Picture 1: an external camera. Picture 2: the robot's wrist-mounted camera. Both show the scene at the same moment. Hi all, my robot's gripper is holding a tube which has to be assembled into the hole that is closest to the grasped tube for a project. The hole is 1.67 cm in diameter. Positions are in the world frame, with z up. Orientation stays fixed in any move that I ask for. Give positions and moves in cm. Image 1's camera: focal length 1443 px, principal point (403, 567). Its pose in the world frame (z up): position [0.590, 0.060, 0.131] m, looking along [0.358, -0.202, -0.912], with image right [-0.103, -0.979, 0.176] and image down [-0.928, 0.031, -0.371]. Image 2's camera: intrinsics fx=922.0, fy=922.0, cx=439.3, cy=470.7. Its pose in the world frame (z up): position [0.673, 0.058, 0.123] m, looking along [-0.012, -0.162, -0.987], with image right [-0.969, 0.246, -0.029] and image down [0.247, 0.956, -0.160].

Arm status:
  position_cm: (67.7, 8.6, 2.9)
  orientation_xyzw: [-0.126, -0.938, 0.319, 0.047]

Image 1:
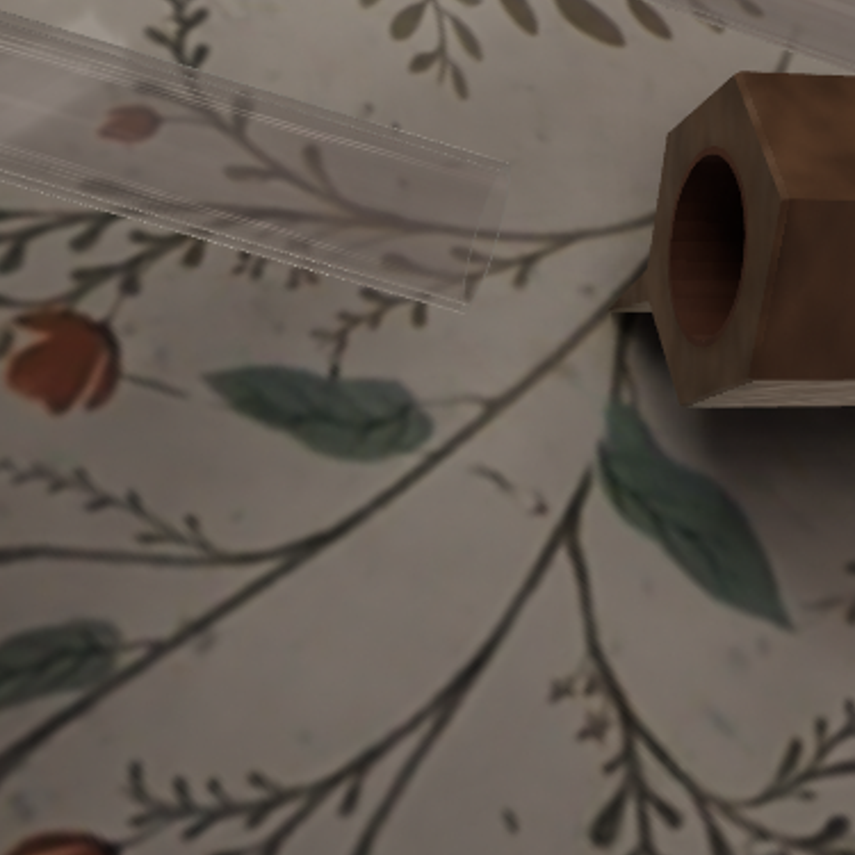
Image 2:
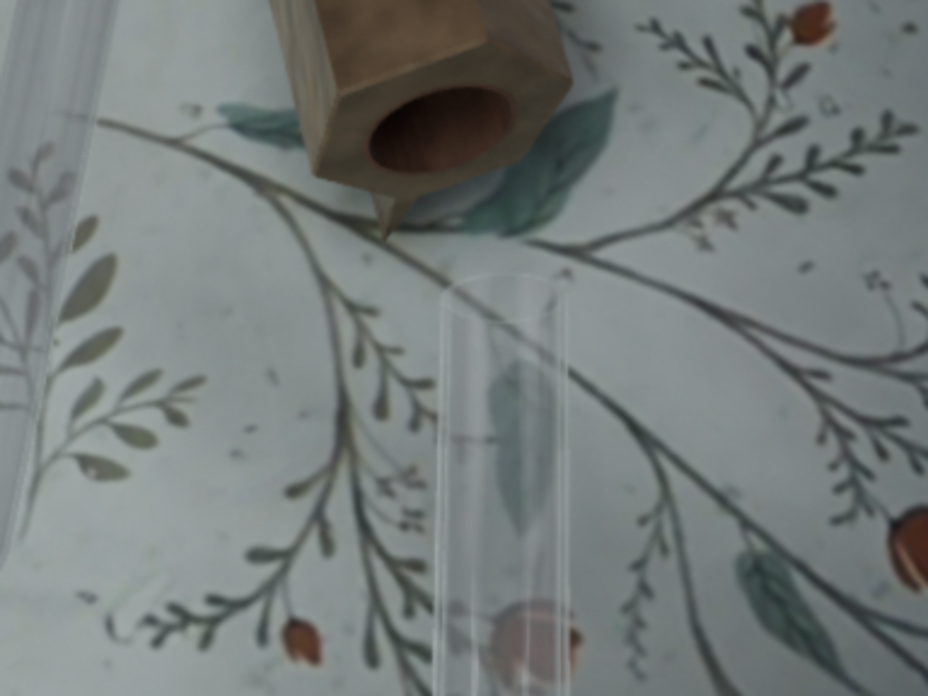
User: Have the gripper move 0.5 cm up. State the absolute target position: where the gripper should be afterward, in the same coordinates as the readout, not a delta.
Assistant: (67.7, 8.6, 3.4)
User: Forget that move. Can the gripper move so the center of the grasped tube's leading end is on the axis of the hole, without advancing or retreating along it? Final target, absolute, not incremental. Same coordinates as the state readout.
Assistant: (67.9, 8.6, 2.6)
